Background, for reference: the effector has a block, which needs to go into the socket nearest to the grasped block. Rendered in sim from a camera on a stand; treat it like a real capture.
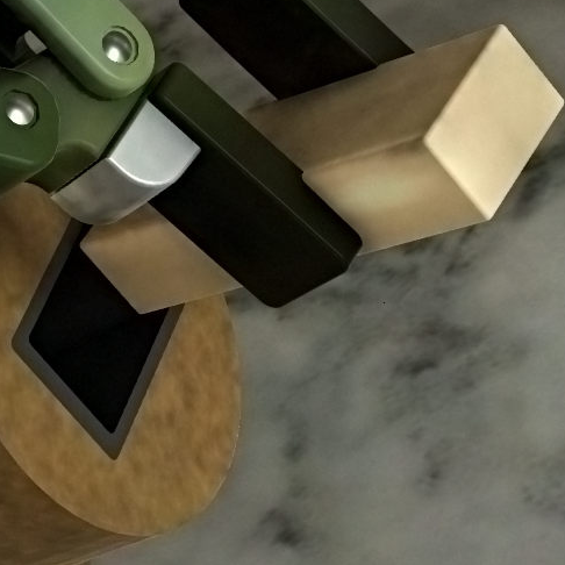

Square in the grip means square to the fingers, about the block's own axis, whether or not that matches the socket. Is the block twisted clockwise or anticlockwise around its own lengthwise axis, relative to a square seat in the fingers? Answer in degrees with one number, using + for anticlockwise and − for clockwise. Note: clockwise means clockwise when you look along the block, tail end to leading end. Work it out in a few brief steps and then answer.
Across its leading end, its midline runs from (116, 191) to (178, 261)
Square in the fingers, that would run from (115, 192) to (178, 260)
So it's rolled about 2° clockwise
=> -2
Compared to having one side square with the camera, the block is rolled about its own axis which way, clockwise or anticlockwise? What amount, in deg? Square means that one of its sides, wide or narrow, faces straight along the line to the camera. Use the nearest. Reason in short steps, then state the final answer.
Across its leading end, its midline runs from (116, 191) to (178, 261)
Square to the camera, that would run from (133, 179) to (161, 274)
So it's rolled about 30° anticlockwise
=> Anticlockwise, 30 degrees
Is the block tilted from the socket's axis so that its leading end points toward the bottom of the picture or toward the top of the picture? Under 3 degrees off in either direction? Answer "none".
Up
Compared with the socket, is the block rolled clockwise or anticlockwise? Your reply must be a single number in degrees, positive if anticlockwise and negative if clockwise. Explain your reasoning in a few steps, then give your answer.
Across its leading end, its midline runs from (116, 191) to (178, 261)
Matched to the socket, that would run from (115, 192) to (178, 260)
So it's rolled about 2° clockwise
=> -2
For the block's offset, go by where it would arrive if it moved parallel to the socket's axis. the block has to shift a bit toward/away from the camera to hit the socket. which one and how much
toward, 12.3 mm
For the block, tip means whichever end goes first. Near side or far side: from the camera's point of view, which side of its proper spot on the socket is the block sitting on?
Far side
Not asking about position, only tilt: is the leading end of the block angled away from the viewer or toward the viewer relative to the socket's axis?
Away
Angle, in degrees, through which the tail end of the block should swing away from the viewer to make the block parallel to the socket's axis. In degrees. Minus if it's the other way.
15
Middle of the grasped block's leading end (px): (147, 226)
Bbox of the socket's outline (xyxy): [26, 210, 170, 436]
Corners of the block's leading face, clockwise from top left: (155, 138), (216, 208), (138, 317), (75, 246)
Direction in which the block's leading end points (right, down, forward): [-0.64, 0.18, 0.75]
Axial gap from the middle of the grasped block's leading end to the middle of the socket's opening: 5.8 mm
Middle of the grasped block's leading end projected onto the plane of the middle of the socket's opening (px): (119, 238)
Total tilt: 15 degrees
